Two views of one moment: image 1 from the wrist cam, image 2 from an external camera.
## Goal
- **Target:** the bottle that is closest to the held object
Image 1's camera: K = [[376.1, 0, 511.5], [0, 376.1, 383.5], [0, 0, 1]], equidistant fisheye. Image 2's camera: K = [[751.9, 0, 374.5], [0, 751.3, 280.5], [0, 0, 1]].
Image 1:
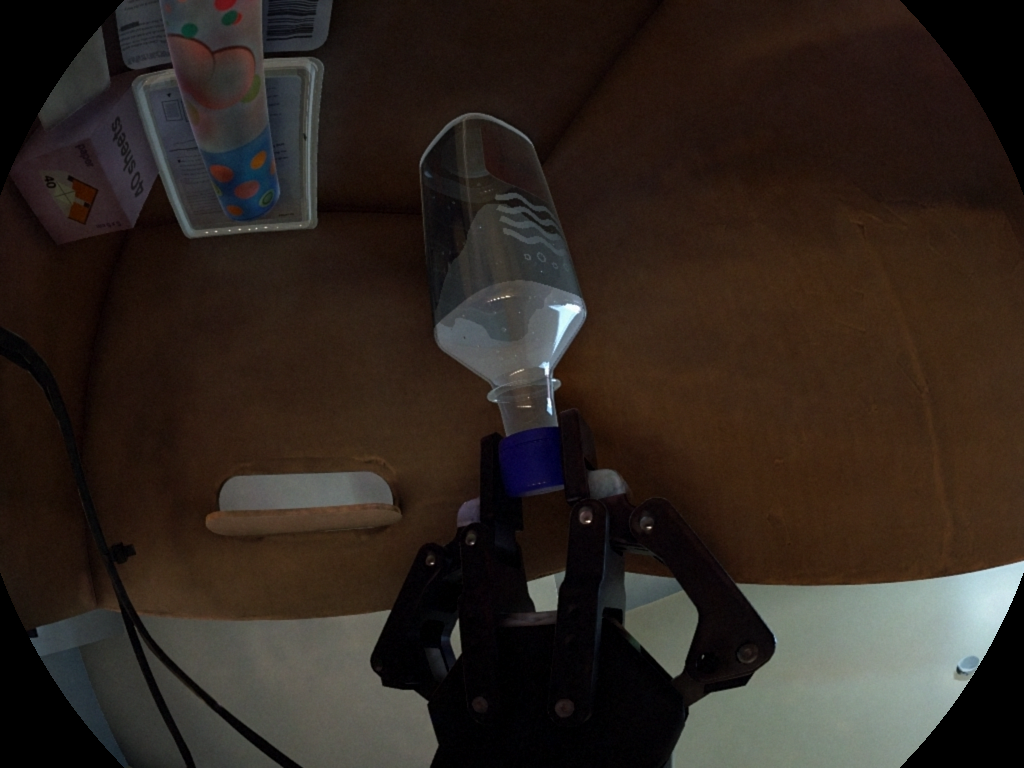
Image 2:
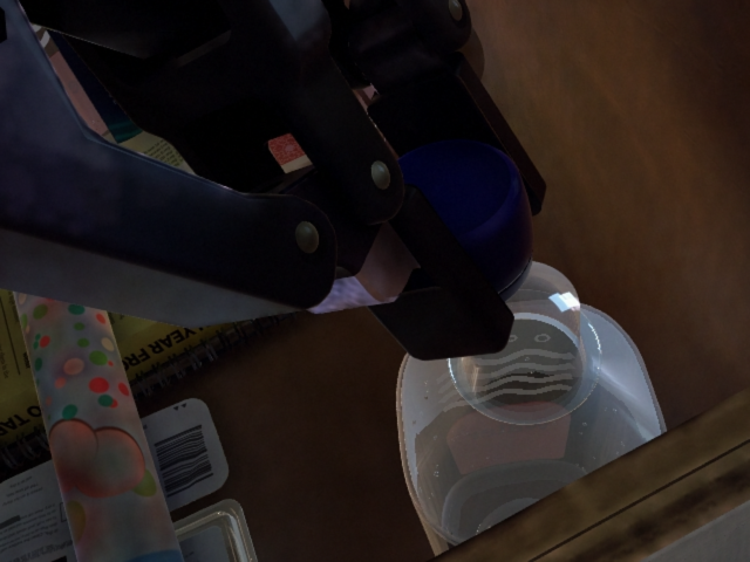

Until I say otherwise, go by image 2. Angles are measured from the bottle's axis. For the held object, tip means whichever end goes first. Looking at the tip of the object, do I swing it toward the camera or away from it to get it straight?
Away
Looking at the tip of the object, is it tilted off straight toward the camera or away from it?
Toward
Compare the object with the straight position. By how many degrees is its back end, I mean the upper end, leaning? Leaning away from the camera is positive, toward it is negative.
+4.4°
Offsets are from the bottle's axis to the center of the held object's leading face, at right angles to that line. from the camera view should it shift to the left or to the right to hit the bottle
to the right
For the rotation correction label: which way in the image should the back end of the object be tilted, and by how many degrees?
Right, 5.5°
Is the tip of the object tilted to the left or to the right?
The tip is tilted to the right.
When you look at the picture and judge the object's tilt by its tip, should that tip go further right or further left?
The tip should go further left.
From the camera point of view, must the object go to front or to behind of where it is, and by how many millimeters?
To front, 8.9 mm
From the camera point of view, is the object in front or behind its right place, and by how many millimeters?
Behind, 8.9 mm
